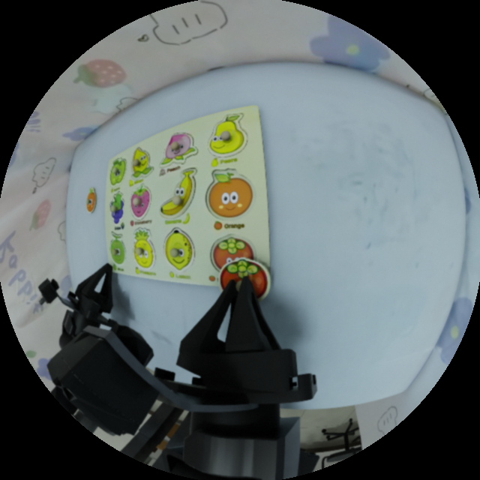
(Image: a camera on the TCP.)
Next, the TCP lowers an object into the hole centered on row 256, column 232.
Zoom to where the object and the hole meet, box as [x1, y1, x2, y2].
[190, 210, 330, 350]
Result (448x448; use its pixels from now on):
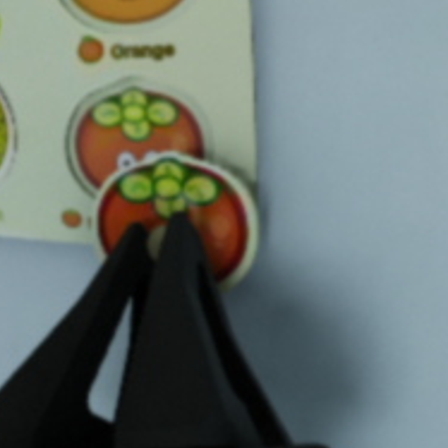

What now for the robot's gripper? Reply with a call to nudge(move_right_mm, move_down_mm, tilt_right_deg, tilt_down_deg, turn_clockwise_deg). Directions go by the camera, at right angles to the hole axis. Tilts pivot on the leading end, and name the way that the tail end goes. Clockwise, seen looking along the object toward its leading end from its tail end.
nudge(-18.2, -20.3, 4, 6, 0)

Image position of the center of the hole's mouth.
(137, 148)

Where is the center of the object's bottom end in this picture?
(173, 227)

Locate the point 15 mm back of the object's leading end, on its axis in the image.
(156, 238)

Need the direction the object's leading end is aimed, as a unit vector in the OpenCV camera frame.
[0.33, 0.03, 0.94]

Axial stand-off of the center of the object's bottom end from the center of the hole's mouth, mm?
21.3 mm

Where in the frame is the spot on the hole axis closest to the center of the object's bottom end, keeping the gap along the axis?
(116, 160)

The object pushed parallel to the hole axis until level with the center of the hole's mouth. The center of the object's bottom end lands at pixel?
(187, 208)
